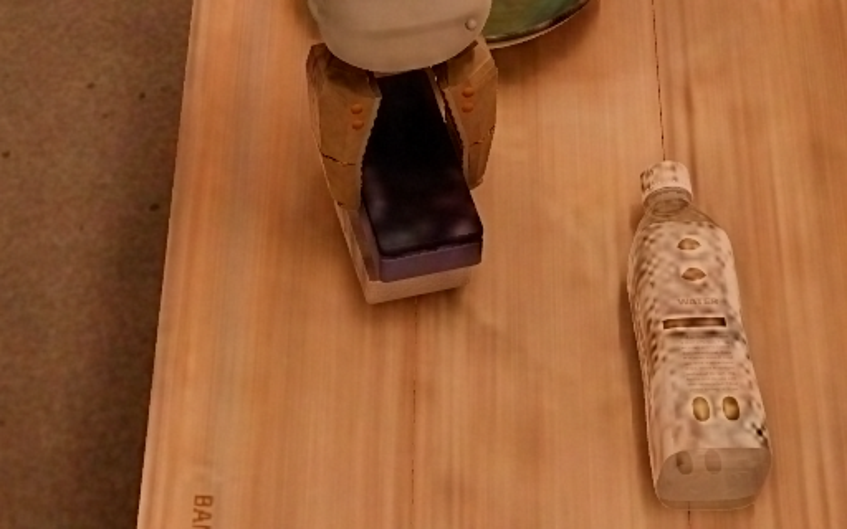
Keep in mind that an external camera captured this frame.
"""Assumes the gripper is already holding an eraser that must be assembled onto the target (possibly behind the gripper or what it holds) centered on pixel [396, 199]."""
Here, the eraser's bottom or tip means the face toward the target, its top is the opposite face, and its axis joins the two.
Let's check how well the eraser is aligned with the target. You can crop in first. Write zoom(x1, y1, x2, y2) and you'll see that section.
zoom(230, 10, 600, 380)
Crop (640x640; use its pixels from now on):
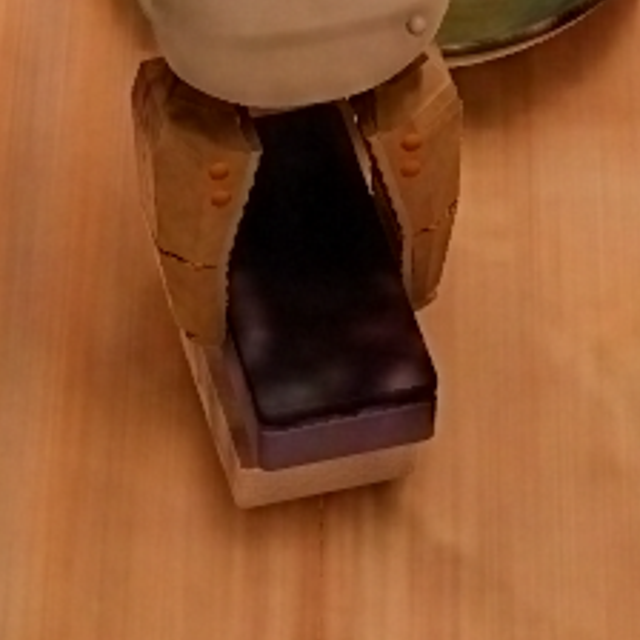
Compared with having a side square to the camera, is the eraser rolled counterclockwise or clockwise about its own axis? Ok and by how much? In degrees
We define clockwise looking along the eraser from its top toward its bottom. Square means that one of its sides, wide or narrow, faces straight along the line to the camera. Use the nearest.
counterclockwise, 15 deg
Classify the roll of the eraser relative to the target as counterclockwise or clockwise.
clockwise
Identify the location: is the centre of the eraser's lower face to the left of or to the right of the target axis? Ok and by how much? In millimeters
right, 3.6 mm
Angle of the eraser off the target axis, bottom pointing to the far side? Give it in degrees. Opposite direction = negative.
-3
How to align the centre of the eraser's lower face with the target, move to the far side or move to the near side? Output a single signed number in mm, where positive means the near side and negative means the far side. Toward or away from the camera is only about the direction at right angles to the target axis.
-3.1
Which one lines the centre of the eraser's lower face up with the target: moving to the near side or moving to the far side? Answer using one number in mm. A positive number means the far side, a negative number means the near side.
+3.1
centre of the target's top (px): (287, 327)
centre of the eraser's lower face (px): (300, 313)
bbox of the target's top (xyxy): [157, 191, 423, 472]
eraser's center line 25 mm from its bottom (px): (300, 264)
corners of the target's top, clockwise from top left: (157, 223), (332, 191), (423, 435), (240, 472)
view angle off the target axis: 37 deg
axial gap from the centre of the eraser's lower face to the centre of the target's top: 12.6 mm
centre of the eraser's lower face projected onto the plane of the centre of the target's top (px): (297, 336)
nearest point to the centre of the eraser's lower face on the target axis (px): (290, 305)
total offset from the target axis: 4.8 mm
